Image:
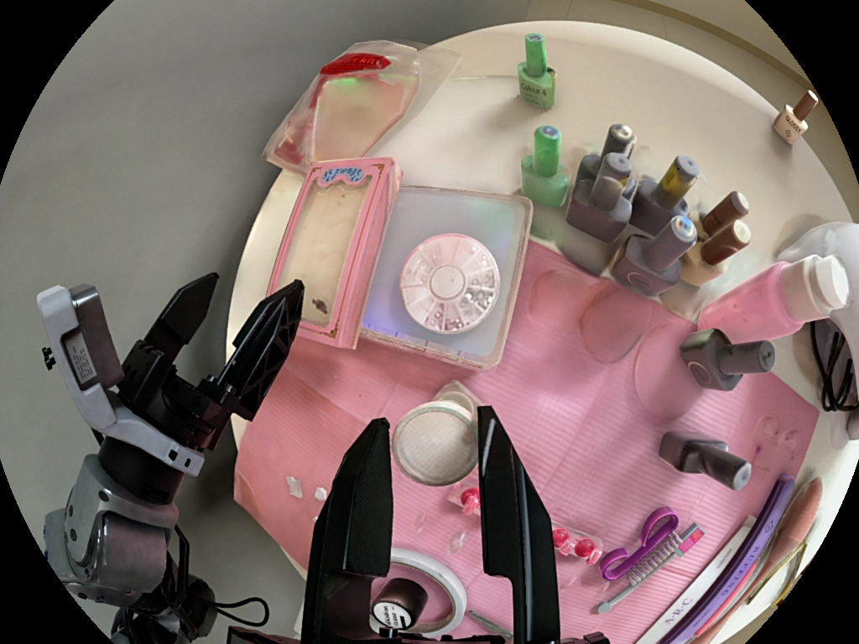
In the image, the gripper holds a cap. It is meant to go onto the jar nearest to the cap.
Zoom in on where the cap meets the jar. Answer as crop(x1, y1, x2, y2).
crop(320, 300, 540, 520)
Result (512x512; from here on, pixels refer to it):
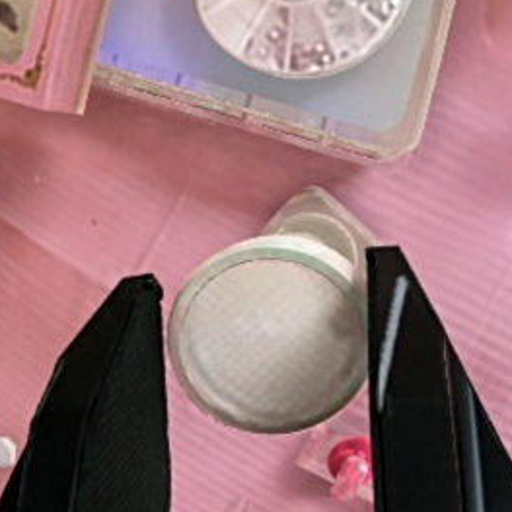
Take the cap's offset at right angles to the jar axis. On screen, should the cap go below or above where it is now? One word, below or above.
below
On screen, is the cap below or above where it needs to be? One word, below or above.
above
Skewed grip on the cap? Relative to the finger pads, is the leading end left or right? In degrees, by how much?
0°
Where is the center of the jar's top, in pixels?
(305, 262)
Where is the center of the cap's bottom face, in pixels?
(276, 332)
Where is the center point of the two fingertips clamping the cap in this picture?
(266, 271)
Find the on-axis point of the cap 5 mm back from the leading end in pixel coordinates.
(271, 341)
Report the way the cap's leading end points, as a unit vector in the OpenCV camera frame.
[0.19, 0.09, 0.98]
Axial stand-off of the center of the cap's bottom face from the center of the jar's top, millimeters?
Hard to tell when looking along the axis: roughly 74 to 94 mm. A look from the side would help.
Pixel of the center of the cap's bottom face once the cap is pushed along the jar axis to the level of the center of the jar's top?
(353, 257)
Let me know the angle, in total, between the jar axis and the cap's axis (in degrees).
6
